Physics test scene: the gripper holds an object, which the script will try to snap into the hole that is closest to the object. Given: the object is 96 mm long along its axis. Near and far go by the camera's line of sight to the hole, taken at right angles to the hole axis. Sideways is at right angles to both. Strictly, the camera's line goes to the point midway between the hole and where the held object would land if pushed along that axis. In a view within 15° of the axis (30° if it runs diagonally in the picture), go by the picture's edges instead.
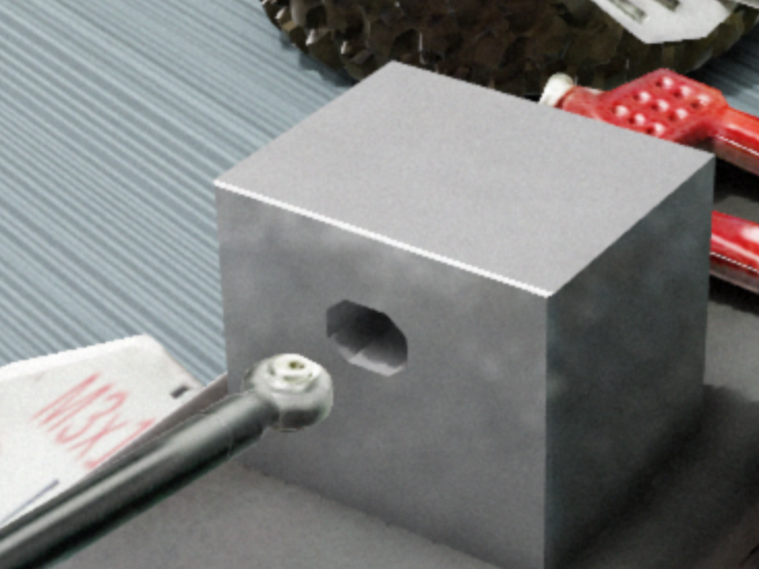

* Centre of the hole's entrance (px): (366, 337)
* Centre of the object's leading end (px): (313, 376)
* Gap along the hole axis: 16 mm
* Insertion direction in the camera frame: [0.56, -0.42, 0.71]
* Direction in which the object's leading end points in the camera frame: [0.55, -0.30, 0.78]
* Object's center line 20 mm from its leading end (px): (198, 446)
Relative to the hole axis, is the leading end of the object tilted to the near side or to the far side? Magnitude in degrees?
6° to the far side
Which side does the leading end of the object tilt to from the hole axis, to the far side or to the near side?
Far side
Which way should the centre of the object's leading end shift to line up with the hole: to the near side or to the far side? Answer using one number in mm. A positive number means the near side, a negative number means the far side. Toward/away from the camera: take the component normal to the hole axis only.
-7
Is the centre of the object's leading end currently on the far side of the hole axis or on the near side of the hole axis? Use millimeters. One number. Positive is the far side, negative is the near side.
-7
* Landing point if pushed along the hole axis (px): (397, 310)
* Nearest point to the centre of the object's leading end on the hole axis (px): (283, 404)
